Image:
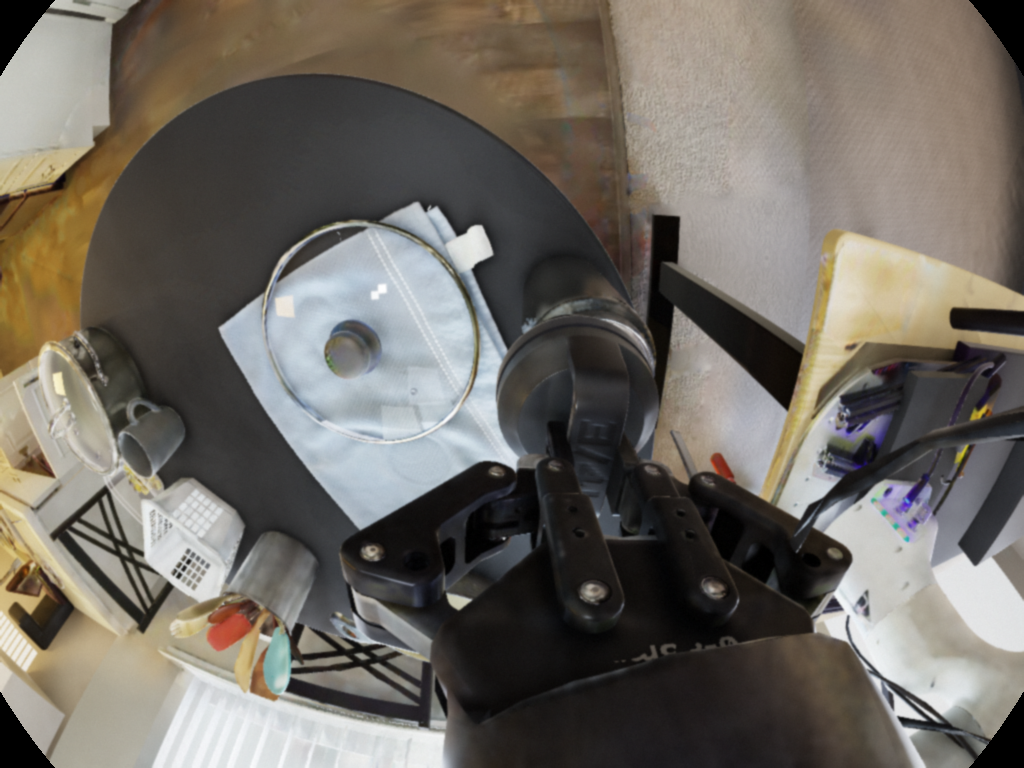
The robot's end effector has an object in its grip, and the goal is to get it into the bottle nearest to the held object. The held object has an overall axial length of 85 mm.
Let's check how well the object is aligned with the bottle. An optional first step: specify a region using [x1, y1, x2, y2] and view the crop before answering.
[400, 150, 730, 480]
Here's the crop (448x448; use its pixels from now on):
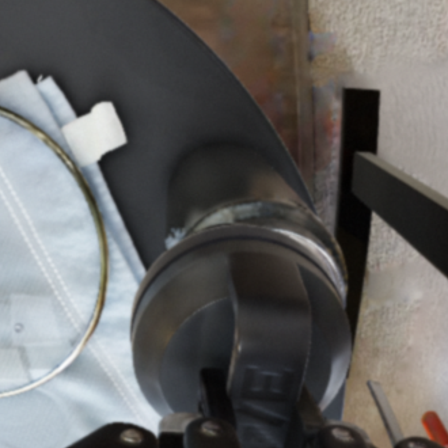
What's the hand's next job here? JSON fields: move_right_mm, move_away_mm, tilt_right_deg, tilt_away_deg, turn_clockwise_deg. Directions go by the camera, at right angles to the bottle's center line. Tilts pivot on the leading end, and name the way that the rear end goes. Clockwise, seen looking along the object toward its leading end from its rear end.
{"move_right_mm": 11.4, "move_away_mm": 10.6, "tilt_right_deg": 1, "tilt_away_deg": -1, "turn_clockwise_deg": 0}
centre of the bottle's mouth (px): (263, 309)
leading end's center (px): (232, 301)
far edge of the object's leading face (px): (251, 369)
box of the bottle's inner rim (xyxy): [181, 231, 341, 378]
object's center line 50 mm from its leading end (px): (244, 366)
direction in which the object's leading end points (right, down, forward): [0.05, -0.45, 0.89]
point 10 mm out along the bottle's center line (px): (266, 319)
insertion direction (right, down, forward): [0.04, -0.44, 0.90]
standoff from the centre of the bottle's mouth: 0.0074 m
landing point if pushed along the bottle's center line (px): (231, 294)
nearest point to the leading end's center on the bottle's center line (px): (265, 316)
